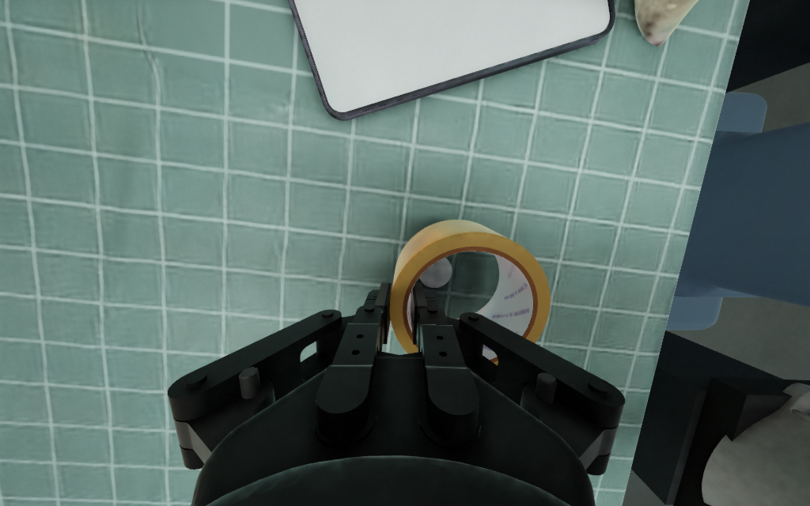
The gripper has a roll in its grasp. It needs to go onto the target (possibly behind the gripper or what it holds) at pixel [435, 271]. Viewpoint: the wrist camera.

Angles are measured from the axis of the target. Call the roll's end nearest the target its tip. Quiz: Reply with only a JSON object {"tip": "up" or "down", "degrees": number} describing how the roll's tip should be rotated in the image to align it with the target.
{"tip": "down", "degrees": 7}
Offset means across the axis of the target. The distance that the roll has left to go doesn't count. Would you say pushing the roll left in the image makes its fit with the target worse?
No
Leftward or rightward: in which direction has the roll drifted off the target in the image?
Rightward
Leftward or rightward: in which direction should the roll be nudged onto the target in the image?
Leftward
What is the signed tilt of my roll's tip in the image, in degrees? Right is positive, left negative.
4°
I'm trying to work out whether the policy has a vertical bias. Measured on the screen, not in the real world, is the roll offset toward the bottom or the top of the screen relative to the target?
Bottom
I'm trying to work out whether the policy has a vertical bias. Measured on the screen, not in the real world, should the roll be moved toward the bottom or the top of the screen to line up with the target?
Top
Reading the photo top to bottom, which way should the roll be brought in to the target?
Toward the top
